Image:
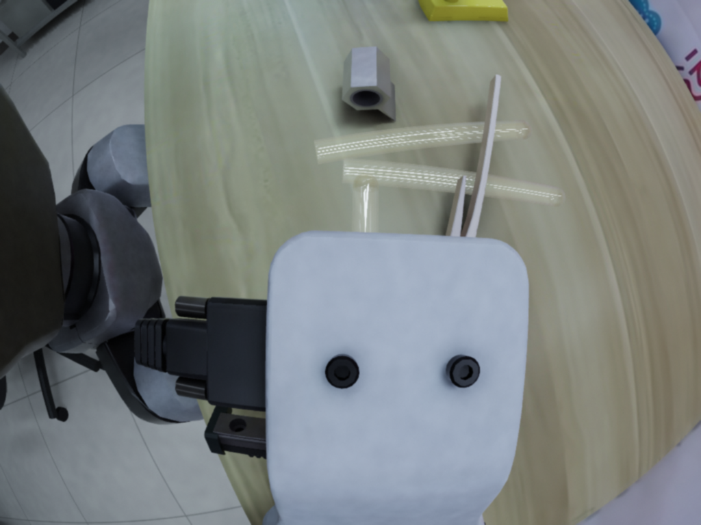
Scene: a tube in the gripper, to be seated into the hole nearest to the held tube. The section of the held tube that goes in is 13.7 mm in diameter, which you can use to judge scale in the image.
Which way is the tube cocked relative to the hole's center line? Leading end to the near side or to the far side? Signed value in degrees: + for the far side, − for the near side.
-4
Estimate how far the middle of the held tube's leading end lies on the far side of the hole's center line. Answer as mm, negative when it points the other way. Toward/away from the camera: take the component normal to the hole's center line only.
2.2
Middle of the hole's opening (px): (366,98)
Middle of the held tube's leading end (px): (365,173)
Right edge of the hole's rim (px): (380,98)
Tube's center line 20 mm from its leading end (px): (365,209)
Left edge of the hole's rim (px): (352,98)
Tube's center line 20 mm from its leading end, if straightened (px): (365,208)
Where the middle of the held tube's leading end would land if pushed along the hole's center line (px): (366,100)
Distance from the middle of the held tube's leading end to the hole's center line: 2.2 mm
